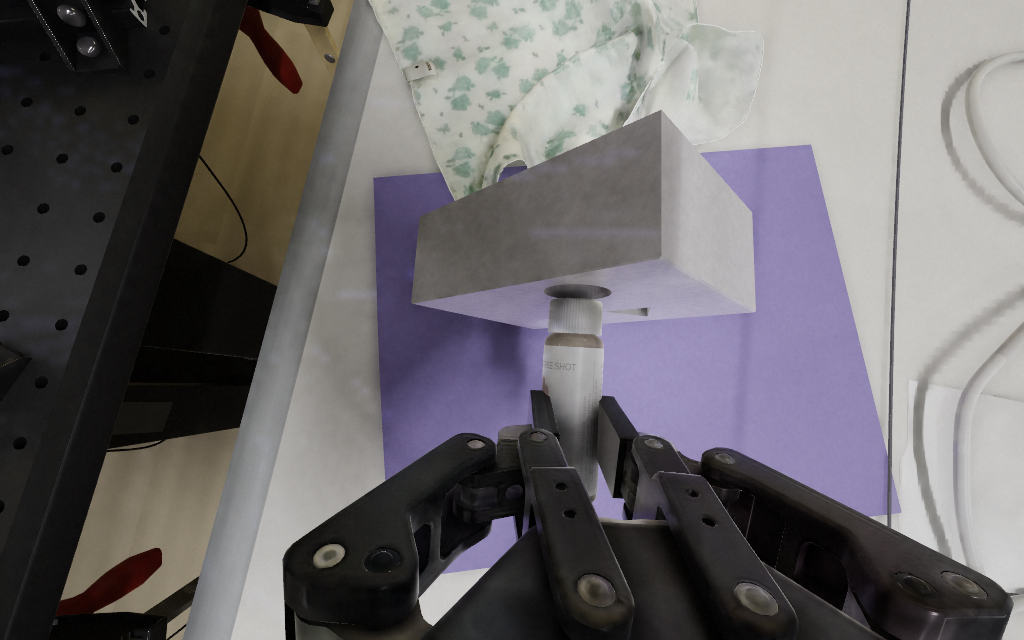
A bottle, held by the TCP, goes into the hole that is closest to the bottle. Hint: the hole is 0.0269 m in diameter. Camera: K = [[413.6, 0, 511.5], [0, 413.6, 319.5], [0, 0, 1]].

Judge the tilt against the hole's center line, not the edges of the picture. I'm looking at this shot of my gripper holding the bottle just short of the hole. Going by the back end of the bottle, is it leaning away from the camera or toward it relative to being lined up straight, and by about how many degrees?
Away from the camera, 6°
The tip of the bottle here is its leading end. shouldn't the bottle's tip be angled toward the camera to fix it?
no
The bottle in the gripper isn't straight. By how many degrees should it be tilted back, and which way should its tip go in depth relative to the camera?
6°, tip away from the camera
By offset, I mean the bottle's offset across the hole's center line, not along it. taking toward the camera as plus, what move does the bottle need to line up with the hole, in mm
+2.7 mm
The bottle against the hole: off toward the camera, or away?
away
